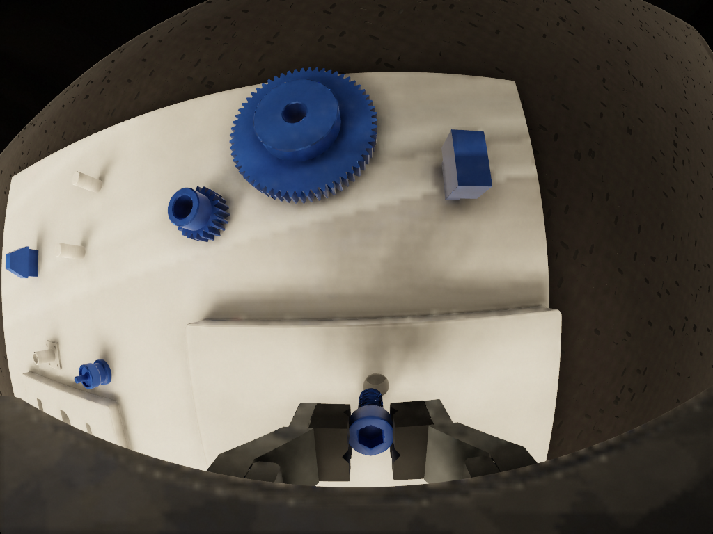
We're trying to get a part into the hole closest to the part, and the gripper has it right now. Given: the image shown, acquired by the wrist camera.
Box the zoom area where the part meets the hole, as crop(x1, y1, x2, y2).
crop(310, 360, 410, 460)
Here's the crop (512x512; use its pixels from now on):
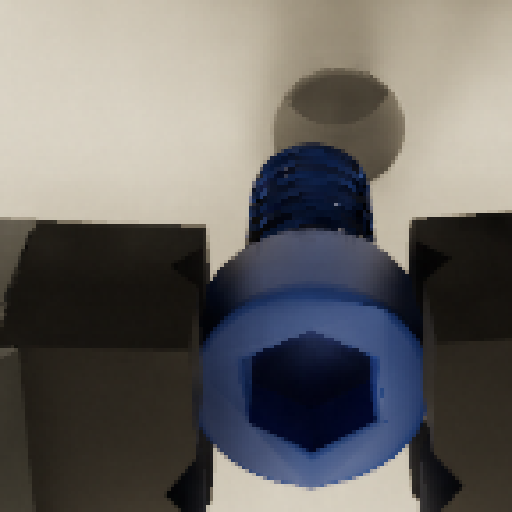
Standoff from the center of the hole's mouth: 2 mm
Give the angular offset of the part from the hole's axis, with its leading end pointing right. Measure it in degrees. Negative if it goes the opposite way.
0
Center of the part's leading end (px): [310, 194]
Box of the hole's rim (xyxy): [275, 69, 403, 188]
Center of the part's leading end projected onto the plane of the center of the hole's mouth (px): [310, 184]
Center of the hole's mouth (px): [339, 129]
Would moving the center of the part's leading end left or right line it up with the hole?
Right
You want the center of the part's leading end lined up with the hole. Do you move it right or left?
Right
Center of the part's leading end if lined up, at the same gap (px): [340, 138]
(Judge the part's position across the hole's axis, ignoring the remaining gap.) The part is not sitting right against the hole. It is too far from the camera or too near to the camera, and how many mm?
Too far from the camera, by 4 mm.
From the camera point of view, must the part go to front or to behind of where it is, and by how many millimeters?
To front, 4 mm
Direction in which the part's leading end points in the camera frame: [0.04, 0.04, 1.00]
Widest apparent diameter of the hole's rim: 129 px
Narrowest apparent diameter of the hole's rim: 119 px
